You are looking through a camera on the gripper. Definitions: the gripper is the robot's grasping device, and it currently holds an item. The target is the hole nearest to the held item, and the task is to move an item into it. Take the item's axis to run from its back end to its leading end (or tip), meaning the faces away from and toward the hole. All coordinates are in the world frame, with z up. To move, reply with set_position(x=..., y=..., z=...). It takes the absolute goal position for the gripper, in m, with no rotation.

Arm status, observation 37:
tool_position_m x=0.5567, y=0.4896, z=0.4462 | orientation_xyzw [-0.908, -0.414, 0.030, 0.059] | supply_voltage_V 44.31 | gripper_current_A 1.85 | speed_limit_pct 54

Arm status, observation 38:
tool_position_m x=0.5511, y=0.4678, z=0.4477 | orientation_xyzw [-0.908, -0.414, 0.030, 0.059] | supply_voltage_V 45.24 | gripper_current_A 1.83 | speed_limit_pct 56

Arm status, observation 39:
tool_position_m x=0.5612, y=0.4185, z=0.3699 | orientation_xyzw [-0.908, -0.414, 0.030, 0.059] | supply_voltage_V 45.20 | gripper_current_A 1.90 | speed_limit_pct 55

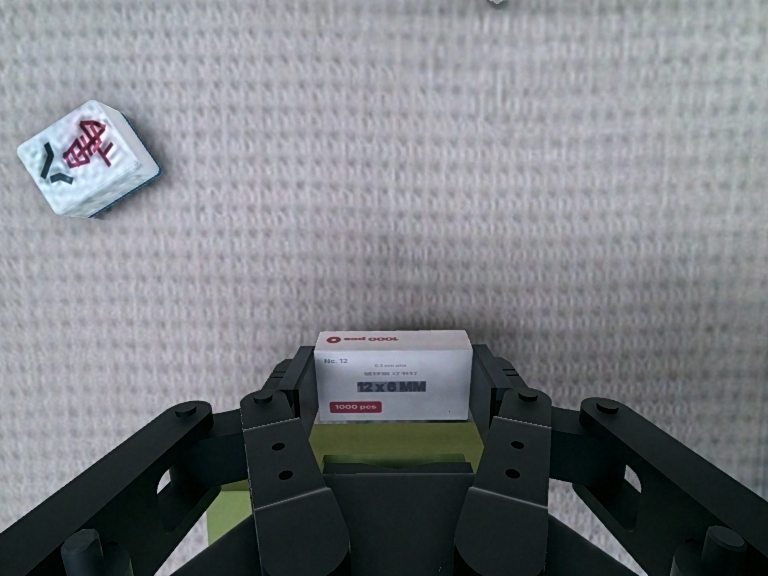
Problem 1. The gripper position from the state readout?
x=0.5612, y=0.4185, z=0.3699
